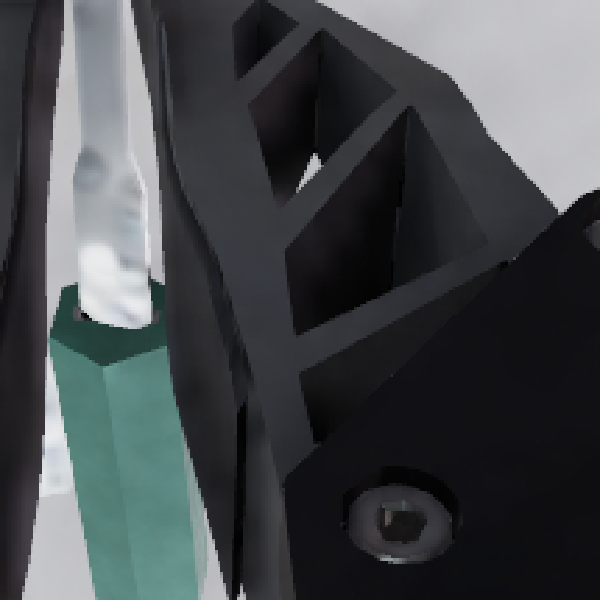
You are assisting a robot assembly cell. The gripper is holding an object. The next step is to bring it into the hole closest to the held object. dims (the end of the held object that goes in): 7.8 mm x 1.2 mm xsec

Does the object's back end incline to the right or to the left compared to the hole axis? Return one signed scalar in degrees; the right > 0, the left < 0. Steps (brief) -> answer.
Leading end at (116, 323)
30 mm back along its center line: (103, 97)
If it were straight, that would be at (85, 102)
The difference has a component of 18.8 px to the right
At about 10.54 px/mm, that's 18.8 / 10.54 = 1.8 mm
Its back end leans asin(1.8 / 30) = 3° that way, so its leading end points to the left
=> 3

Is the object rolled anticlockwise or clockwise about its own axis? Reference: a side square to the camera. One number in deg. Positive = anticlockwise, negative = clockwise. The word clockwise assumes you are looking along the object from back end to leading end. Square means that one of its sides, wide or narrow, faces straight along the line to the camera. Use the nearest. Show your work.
Across its leading end, its midline runs from (82, 315) to (150, 330)
Square to the camera, that would run from (79, 325) to (152, 321)
So it's rolled about 22° clockwise
=> -22

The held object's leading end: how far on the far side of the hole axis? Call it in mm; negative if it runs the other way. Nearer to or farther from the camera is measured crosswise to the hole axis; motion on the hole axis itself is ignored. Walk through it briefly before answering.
Leading end at (116, 323), hole at (115, 315)
Gap along the axis ≈ 3.1 mm
Pushed straight in, it lands at (118, 343)
Its miss has a component of 28.2 px nearer to the camera
Scale that way ≈ 6.43 px/mm
Offset = 28.2 / 6.43 = 4.4 mm
=> -4.4

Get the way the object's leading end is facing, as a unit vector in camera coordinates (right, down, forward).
[-0.02, 0.70, 0.71]

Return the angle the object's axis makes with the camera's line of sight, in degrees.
46
